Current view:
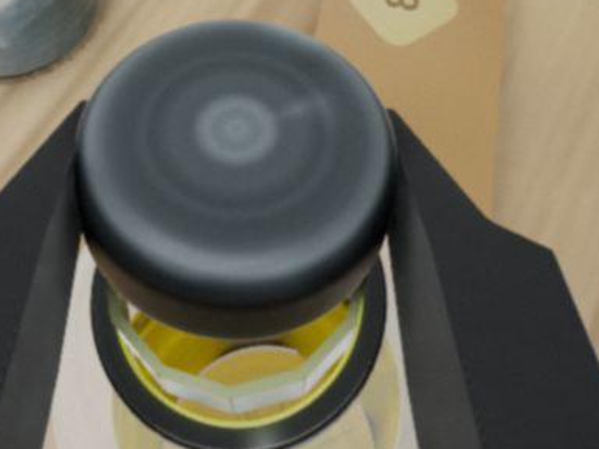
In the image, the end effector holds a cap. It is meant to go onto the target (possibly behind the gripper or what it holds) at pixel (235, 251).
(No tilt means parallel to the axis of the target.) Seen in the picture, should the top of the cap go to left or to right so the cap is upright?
left

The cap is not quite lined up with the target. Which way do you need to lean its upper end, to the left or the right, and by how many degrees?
To the left, 5°

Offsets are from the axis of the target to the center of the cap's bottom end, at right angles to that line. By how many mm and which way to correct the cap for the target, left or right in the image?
1.0 mm left

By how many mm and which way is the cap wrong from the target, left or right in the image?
1.0 mm right

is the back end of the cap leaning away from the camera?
yes

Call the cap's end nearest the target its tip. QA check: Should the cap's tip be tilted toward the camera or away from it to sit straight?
The tip should be tilted 7° away from the camera.

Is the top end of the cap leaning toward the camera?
No

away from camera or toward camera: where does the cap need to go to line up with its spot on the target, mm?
toward camera, 7.5 mm

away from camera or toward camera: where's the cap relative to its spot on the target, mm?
away from camera, 7.5 mm

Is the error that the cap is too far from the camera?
Yes
